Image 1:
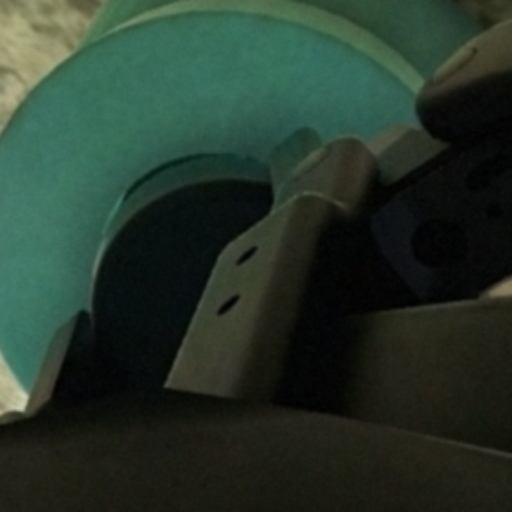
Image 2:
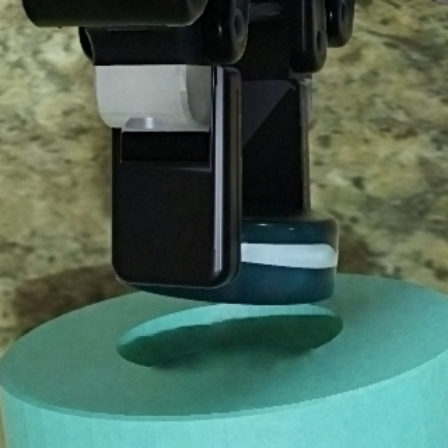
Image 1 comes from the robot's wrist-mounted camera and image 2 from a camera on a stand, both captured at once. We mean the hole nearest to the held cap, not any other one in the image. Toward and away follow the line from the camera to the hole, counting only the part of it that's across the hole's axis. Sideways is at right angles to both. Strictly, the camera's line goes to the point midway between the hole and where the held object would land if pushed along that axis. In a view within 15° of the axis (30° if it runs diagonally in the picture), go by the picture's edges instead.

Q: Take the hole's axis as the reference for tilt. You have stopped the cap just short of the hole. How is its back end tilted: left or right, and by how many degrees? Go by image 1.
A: Right, 11°

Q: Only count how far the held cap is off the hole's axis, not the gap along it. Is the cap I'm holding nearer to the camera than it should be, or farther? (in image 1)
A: It's nearer than it should be.

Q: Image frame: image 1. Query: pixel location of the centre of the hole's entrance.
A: [220, 275]

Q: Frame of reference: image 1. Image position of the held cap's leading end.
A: [222, 279]

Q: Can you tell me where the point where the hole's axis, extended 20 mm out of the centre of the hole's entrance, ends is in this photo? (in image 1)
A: [199, 321]

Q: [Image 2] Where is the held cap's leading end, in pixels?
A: [224, 285]

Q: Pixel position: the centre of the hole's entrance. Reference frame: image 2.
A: [228, 333]

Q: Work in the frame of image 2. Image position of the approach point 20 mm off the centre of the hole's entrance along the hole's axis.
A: [215, 227]

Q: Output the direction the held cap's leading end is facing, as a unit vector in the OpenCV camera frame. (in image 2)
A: [-0.06, 1.00, 0.03]

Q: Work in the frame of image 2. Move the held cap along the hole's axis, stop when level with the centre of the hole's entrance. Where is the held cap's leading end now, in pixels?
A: [229, 328]

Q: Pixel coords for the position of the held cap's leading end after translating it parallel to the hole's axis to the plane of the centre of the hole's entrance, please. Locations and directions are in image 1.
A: [229, 261]
